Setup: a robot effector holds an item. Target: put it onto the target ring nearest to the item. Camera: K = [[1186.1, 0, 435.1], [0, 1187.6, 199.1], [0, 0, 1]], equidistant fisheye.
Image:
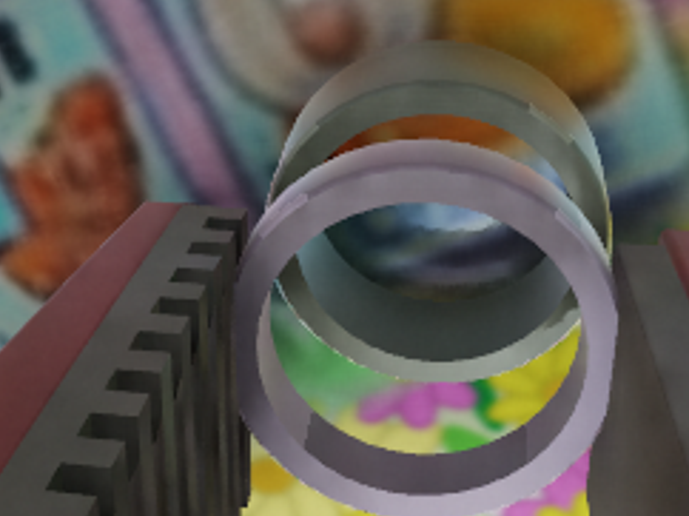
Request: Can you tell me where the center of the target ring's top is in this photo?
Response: (436, 245)

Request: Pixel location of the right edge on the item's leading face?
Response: (616, 336)

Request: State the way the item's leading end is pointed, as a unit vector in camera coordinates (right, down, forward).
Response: [0.03, -0.35, 0.94]

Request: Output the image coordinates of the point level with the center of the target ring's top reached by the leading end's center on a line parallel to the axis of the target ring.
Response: (431, 240)

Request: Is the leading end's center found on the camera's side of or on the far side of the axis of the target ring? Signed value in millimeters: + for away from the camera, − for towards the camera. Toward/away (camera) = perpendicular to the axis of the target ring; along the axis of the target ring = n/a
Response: -0.3

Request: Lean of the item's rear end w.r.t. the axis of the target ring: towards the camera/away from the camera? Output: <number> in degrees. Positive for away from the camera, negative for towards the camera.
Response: -7

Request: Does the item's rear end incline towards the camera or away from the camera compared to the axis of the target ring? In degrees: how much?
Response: Towards, 7°

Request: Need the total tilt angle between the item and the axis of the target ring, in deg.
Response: 7°
